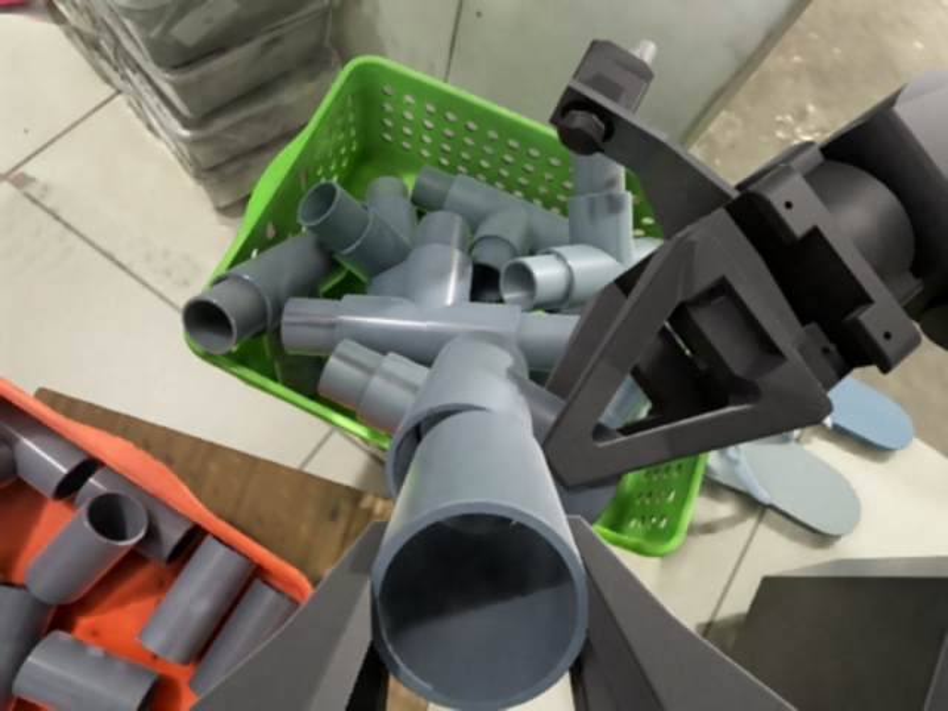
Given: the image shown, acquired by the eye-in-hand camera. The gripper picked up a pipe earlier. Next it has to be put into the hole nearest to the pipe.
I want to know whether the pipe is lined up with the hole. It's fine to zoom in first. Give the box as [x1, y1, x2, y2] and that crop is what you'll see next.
[180, 191, 700, 711]
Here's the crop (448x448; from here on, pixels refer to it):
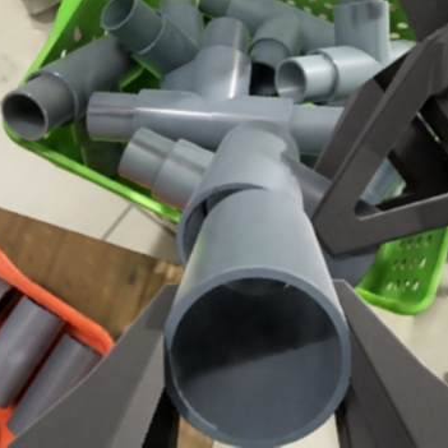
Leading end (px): (256, 246)
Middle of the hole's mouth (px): (240, 243)
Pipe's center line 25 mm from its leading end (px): (256, 283)
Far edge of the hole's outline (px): (230, 294)
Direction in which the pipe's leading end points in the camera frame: [0.01, -0.12, 0.99]
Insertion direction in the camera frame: [0.07, -0.23, 0.97]
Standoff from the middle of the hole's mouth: 14.3 mm
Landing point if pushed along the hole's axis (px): (259, 225)
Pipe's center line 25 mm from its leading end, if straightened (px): (250, 294)
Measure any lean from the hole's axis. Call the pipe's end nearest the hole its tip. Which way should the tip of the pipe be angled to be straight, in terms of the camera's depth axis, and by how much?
Toward the camera, 7°
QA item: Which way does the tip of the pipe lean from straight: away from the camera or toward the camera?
The tip leans 7° away from the camera.
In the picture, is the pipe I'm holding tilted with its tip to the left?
Yes
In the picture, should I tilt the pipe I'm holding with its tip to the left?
No
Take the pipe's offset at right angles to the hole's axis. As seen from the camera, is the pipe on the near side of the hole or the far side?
near
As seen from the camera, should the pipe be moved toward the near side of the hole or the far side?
far
